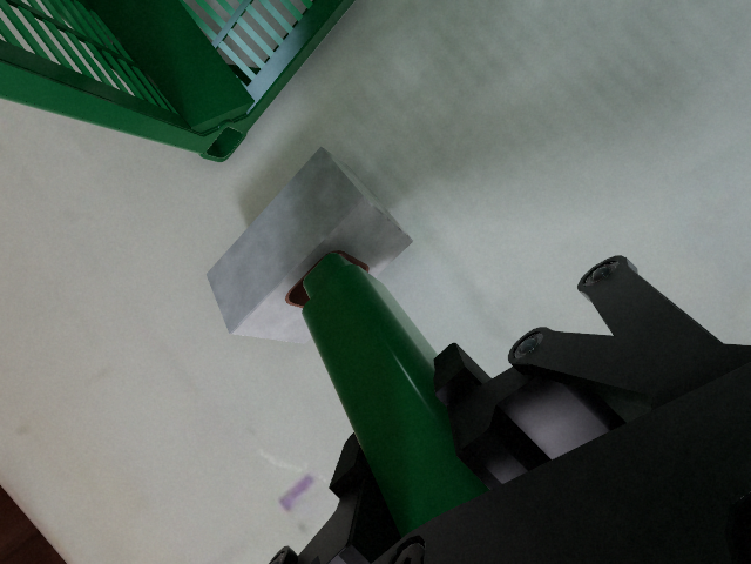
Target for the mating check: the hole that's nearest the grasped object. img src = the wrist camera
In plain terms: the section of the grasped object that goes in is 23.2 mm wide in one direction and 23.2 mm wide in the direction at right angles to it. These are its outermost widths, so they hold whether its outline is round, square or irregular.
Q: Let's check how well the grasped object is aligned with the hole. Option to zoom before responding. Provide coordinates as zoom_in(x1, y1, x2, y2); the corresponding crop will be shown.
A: zoom_in(130, 140, 540, 550)
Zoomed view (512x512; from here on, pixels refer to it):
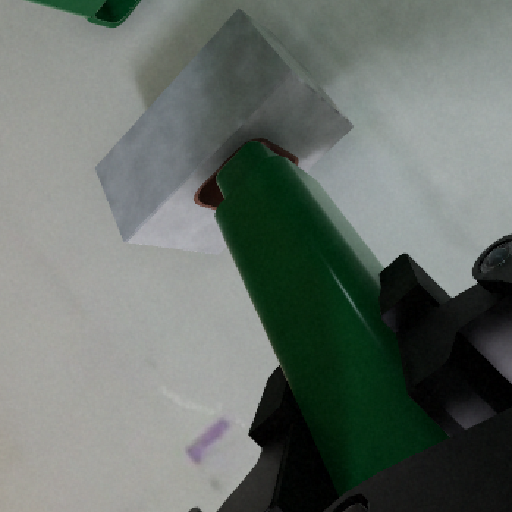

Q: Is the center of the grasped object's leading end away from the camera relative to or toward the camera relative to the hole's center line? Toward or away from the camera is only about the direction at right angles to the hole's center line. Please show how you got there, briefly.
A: Leading end at [251, 170], hole at [249, 180]
Gap along the axis ≈ 5.2 mm
Pushed straight in, it lands at [242, 157]
Its miss has a component of 22.6 px toward the camera
Scale that way ≈ 1.98 px/mm
Offset = 22.6 / 1.98 = 11.4 mm
Final answer: toward

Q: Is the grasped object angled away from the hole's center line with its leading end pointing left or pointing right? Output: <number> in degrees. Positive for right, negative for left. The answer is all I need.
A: 1

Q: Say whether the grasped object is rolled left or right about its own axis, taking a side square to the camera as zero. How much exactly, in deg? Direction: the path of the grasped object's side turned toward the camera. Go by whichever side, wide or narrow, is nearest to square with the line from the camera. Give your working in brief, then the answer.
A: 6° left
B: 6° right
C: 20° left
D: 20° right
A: Across its leading end, its midline runs from [231, 191] to [271, 149]
Square to the camera, that would run from [225, 185] to [276, 155]
So it's rolled about 20° left
Final answer: C

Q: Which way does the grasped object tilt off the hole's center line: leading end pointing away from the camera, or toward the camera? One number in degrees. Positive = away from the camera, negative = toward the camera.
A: 14

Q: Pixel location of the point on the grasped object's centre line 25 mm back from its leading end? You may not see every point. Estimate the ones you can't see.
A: [288, 232]

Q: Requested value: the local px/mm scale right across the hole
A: 3.4
